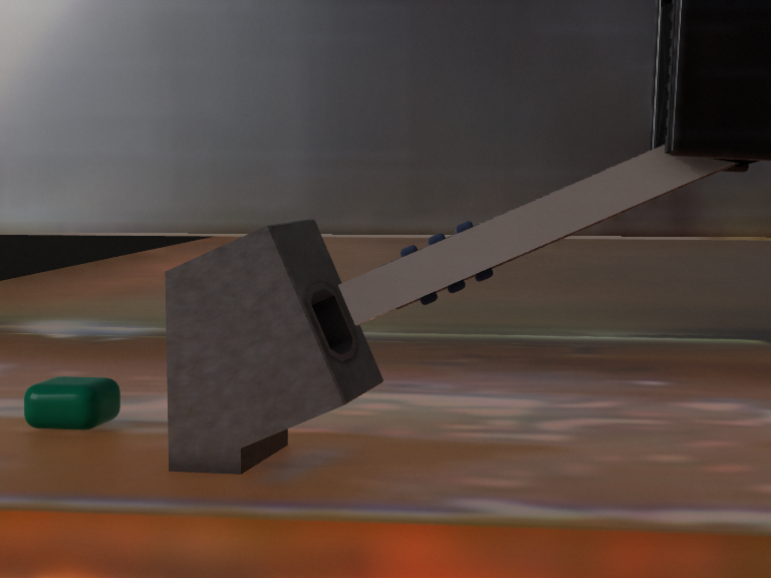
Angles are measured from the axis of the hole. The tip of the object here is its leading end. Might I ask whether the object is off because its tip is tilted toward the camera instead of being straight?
Yes
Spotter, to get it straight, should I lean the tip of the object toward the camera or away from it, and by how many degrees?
Away from the camera, 13.8°
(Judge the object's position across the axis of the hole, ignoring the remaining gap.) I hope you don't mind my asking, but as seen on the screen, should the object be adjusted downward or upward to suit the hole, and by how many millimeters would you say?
Downward, 2 mm
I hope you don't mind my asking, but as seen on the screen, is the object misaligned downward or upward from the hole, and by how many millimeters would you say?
Upward, 2 mm
